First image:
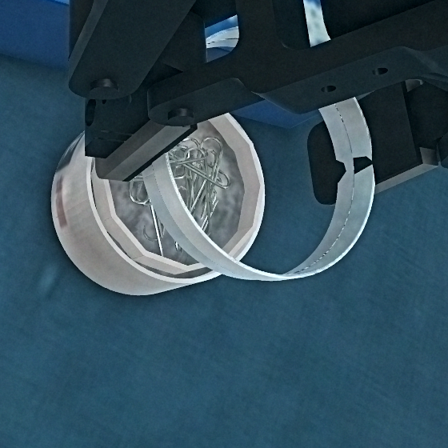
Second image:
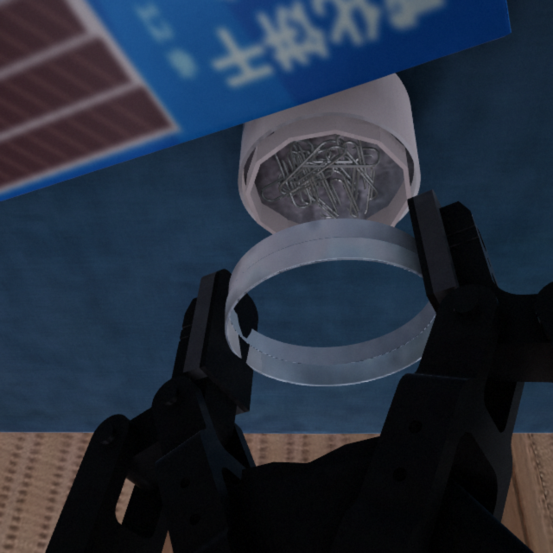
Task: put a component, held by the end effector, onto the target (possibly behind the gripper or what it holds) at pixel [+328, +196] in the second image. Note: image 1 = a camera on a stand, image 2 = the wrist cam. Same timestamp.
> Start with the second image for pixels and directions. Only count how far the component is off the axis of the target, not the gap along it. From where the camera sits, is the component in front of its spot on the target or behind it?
behind
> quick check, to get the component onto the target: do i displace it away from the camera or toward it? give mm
toward the camera, 2.9 mm
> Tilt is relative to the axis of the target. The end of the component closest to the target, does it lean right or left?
It leans left.
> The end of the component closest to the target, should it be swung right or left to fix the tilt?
It should be swung right.
